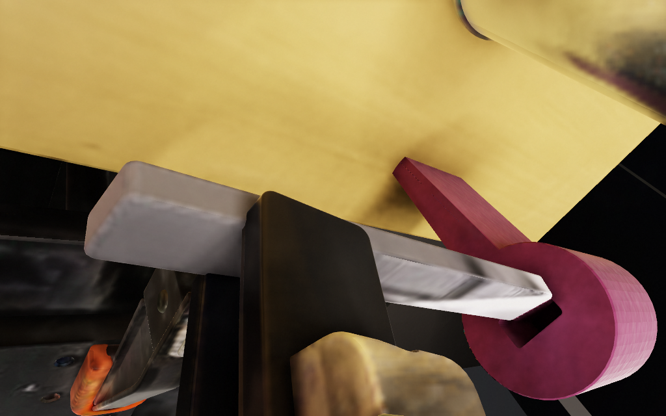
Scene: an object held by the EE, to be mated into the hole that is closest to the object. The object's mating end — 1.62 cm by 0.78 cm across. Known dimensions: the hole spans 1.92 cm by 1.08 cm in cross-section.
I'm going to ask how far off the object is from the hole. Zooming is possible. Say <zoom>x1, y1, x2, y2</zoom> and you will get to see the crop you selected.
<zoom>390, 190, 610, 410</zoom>
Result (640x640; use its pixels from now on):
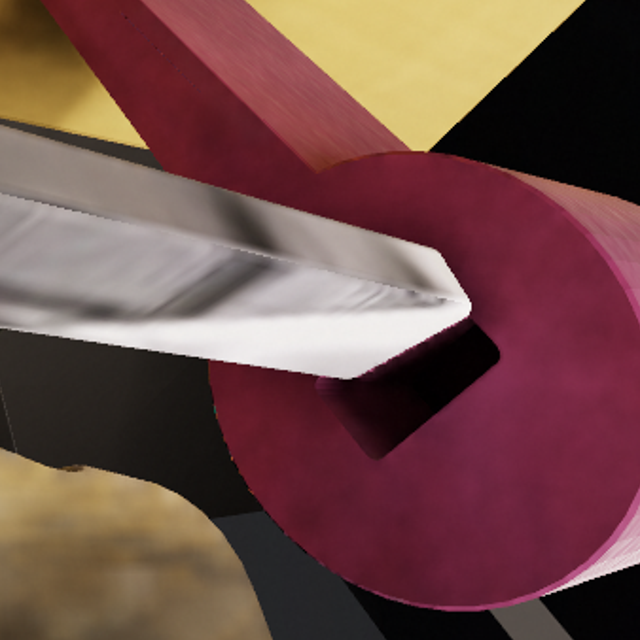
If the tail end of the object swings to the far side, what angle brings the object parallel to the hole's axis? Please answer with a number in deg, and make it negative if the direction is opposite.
-2.2
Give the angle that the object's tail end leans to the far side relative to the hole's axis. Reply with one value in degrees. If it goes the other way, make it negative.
2.2
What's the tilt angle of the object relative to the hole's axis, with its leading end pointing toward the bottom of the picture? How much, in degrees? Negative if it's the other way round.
4.8
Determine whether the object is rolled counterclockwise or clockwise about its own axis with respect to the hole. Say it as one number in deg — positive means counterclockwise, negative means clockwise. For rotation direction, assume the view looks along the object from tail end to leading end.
-9.9
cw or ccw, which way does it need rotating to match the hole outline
ccw
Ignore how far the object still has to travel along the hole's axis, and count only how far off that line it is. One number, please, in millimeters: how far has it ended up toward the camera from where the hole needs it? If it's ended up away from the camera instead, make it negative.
+1.2 mm
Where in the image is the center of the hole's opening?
(402, 370)
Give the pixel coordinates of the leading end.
(399, 315)
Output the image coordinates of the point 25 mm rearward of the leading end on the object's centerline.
(274, 287)
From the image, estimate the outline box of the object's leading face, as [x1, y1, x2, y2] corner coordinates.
[324, 247, 481, 381]
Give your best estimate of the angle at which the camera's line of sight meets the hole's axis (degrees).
23.7°
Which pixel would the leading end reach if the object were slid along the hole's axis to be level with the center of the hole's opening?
(409, 315)
